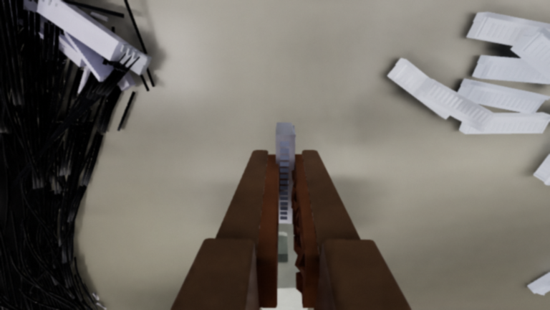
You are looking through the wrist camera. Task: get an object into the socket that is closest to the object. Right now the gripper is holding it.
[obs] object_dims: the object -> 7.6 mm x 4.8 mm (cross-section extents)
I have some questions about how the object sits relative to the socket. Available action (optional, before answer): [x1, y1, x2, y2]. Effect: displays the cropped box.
[170, 80, 360, 270]
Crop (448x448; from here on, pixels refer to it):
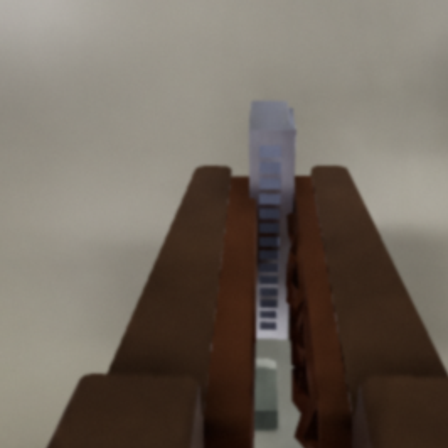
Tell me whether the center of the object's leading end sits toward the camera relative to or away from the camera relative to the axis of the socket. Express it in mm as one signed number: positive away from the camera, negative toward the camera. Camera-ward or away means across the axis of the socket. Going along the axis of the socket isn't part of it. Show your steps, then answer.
Leading end at (269, 317), socket at (249, 393)
Gap along the axis ≈ 17.4 mm
Pushed straight in, it lands at (282, 379)
Its miss has a component of 4.9 px away from the camera
Scale that way ≈ 6.05 px/mm
Offset = 4.9 / 6.05 = 0.8 mm
So: 0.8
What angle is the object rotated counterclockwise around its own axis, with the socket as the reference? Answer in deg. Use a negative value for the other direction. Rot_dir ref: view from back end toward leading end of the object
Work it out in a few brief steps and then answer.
Across its leading end, its midline runs from (252, 317) to (287, 317)
Matched to the socket, that would run from (252, 317) to (287, 317)
So it's rolled about 0°
So: 0
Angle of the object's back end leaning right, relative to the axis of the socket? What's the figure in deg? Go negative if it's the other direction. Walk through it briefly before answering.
Leading end at (269, 317)
30 mm back along its center line: (272, 122)
If it were straight, that would be at (235, 149)
The difference has a component of 45.1 px right
At about 9.63 px/mm, that's 45.1 / 9.63 = 4.7 mm
Its back end leans asin(4.7 / 30) = 9° that way, so its leading end points left
So: 9
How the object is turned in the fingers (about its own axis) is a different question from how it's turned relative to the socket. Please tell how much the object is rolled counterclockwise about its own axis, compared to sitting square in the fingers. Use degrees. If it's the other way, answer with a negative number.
-1
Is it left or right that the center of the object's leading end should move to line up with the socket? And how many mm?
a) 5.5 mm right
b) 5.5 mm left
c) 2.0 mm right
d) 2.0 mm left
b
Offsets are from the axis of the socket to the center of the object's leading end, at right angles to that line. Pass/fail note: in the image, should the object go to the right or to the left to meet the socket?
To the left
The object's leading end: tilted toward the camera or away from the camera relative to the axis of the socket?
Toward
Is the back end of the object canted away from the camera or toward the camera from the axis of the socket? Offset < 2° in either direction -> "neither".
Away
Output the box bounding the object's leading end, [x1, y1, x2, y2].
[251, 296, 287, 340]
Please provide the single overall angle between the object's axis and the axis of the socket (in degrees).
11°
